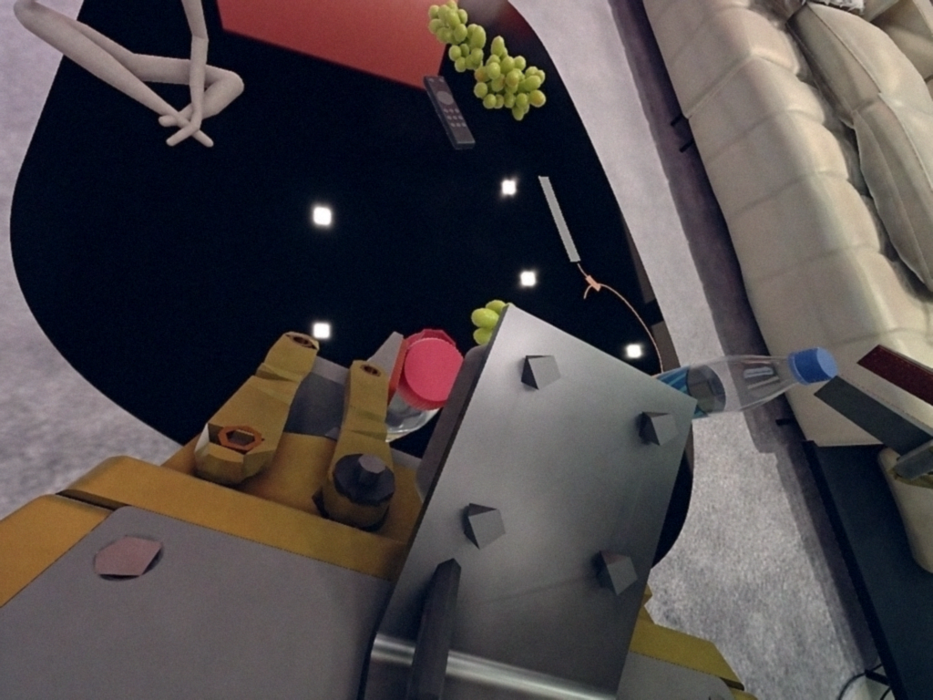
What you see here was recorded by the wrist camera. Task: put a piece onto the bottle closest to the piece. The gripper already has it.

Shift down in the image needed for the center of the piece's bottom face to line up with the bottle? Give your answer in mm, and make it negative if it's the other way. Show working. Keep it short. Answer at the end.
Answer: Bottom at [426, 377], bottle at [434, 351]
Gap along the axis ≈ 9.0 mm
Pushed straight on, it lands at [421, 382]
Its miss has a component of 32.6 px down in the image
Scale that way ≈ 1.93 px/mm
Offset = 32.6 / 1.93 = 16.9 mm
So: -16.9
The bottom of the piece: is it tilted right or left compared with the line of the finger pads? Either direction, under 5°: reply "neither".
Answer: neither
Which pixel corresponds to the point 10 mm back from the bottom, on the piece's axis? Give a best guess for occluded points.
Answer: [432, 372]
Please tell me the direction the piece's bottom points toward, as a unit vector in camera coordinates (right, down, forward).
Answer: [-0.36, 0.30, 0.88]
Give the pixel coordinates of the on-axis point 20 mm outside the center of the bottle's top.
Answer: [446, 337]
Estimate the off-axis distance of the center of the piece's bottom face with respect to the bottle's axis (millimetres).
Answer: 17.9
